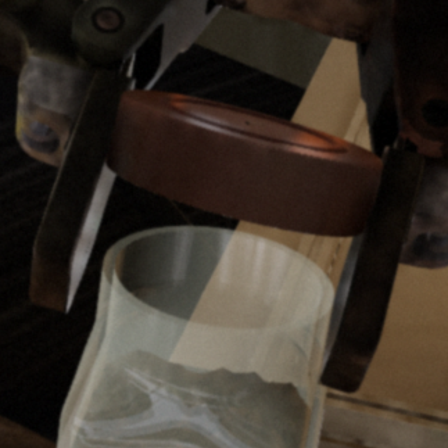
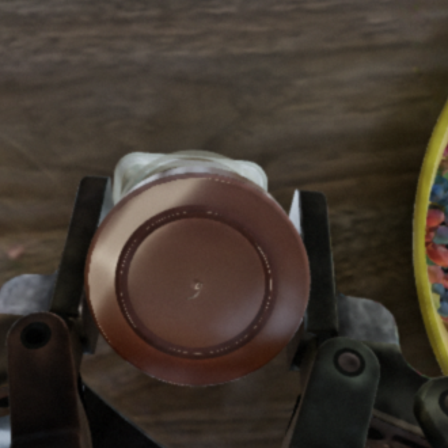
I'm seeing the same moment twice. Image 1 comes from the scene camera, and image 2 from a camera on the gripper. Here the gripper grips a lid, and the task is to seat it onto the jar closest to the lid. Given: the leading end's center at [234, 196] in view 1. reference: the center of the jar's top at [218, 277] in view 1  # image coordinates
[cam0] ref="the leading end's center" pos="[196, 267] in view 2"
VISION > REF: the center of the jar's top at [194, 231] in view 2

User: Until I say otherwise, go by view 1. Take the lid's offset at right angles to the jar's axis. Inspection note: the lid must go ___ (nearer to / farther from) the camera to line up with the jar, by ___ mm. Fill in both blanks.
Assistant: Nearer to, 8 mm
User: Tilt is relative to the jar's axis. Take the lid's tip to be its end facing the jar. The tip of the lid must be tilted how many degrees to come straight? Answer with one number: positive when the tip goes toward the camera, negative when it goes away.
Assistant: -15°
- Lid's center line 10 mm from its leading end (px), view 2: [195, 281]
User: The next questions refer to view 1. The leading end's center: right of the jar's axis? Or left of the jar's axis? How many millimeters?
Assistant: 0 mm
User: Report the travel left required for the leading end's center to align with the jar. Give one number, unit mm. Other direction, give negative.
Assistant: 0
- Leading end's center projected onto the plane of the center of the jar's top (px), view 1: [224, 257]
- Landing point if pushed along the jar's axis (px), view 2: [192, 265]
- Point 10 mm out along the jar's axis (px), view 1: [227, 222]
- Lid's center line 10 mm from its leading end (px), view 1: [249, 138]
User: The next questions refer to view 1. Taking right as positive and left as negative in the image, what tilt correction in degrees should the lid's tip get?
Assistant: 6°
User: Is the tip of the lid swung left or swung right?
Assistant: It's swung left.
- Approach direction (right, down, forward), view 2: [-0.04, 0.03, 1.00]
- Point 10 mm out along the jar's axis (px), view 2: [198, 230]
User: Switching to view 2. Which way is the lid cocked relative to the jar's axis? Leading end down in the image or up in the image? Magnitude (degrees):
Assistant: Up, 15°
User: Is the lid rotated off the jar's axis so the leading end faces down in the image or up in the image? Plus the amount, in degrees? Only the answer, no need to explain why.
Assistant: Up, 15°
